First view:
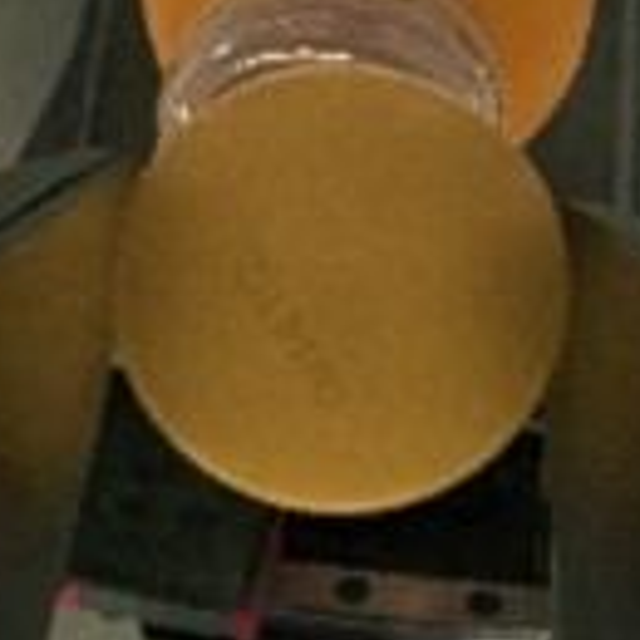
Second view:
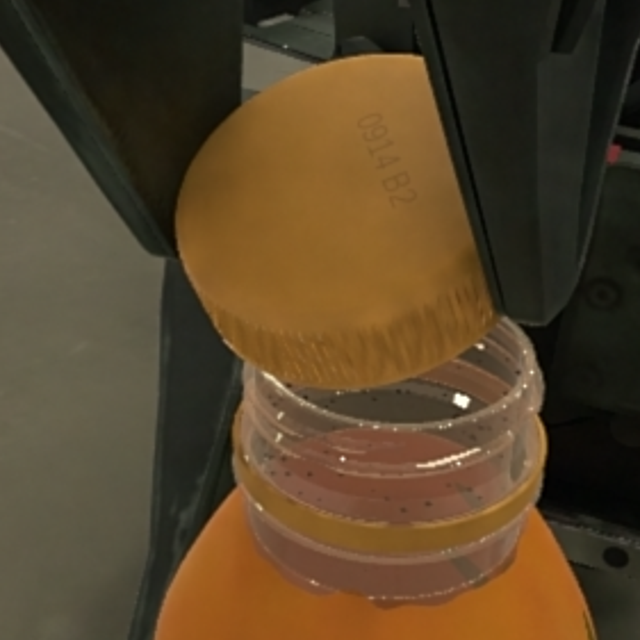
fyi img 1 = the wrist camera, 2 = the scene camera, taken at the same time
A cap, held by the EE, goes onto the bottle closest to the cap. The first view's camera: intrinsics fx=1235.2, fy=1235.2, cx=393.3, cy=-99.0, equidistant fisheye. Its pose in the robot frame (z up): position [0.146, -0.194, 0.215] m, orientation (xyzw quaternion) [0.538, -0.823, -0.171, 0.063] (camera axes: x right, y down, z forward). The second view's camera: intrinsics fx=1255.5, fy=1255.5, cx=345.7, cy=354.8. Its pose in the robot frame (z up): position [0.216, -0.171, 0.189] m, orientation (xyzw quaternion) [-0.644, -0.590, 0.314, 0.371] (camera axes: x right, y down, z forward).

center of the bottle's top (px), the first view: x=316, y=195
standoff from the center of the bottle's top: 13.5 mm
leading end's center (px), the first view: x=337, y=275
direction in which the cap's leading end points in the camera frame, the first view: [-0.08, 0.10, 0.99]
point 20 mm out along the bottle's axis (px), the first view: x=286, y=317
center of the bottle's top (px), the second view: x=394, y=348
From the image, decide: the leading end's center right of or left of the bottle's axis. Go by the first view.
right
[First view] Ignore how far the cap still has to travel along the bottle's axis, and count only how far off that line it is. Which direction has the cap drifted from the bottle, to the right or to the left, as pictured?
It has drifted to the right.
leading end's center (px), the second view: x=368, y=244
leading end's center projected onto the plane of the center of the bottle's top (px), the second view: x=364, y=343
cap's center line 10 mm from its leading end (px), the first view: x=341, y=297
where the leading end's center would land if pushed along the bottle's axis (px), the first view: x=353, y=195
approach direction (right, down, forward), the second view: [-0.03, 0.85, 0.53]
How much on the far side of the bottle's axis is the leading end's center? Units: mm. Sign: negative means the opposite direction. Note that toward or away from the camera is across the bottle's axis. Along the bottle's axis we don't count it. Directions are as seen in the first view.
-0.9
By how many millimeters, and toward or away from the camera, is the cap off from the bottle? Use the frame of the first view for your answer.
0.9 mm toward the camera.
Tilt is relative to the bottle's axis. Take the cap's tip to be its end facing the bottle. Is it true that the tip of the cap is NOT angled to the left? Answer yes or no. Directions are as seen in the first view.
no
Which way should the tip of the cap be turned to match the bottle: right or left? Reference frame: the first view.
Right
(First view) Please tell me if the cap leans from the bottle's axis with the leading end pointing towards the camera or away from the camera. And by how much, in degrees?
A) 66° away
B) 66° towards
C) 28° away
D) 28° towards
C
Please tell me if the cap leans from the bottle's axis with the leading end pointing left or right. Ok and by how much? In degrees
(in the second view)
right, 15°
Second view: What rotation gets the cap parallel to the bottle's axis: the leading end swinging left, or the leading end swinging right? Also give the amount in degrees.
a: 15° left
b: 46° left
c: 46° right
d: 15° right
a
